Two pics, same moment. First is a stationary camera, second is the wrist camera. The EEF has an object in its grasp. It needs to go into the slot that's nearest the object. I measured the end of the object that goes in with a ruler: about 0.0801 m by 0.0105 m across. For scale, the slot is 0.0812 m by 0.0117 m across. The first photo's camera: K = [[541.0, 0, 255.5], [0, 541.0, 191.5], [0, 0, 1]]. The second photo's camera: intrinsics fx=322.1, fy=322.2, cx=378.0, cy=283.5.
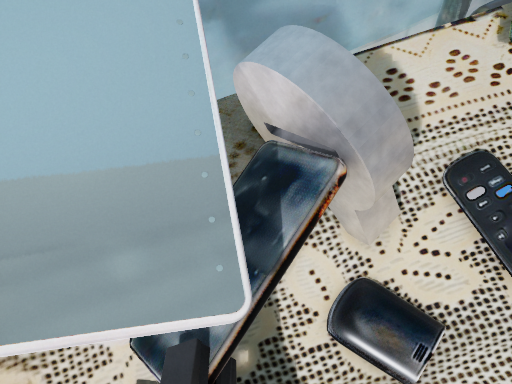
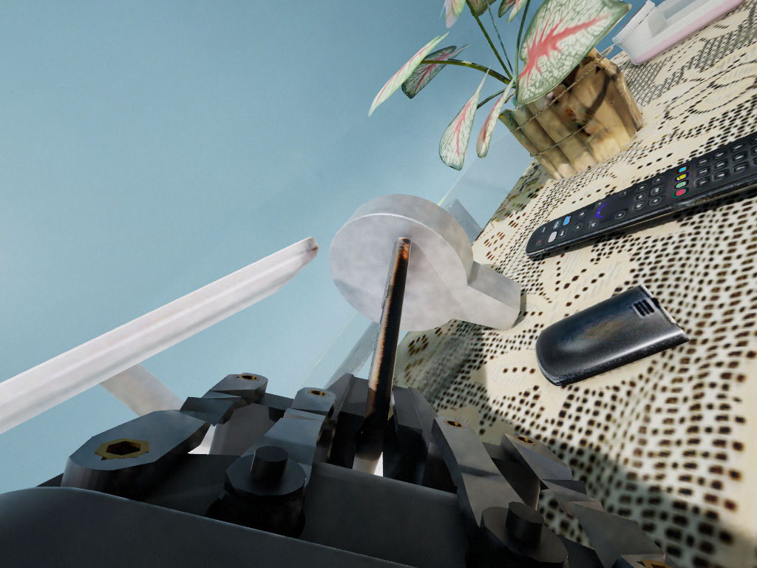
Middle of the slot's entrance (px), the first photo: (299,140)
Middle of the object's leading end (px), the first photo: (306,150)
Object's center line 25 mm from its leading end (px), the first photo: (285,181)
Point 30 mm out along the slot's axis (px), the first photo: (267,170)
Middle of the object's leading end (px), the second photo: (396,274)
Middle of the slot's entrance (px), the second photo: (393,279)
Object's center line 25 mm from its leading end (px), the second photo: (393,292)
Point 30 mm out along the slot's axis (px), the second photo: (381,301)
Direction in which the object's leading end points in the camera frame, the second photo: [0.15, -0.59, 0.79]
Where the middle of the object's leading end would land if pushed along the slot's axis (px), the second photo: (397,271)
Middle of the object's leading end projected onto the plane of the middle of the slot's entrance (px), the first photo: (310,146)
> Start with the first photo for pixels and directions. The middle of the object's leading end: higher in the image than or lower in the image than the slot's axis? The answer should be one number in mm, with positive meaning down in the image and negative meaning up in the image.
8
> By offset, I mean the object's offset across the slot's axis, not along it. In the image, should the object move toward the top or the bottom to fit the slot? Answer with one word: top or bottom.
top
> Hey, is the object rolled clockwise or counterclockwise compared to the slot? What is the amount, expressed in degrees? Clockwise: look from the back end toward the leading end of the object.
0 deg
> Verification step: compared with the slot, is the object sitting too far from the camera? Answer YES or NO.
NO
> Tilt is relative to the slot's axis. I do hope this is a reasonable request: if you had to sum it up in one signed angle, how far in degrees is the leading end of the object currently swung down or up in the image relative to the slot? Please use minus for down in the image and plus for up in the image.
+12°
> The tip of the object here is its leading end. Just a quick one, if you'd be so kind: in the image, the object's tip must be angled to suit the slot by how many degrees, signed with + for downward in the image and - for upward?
+12°
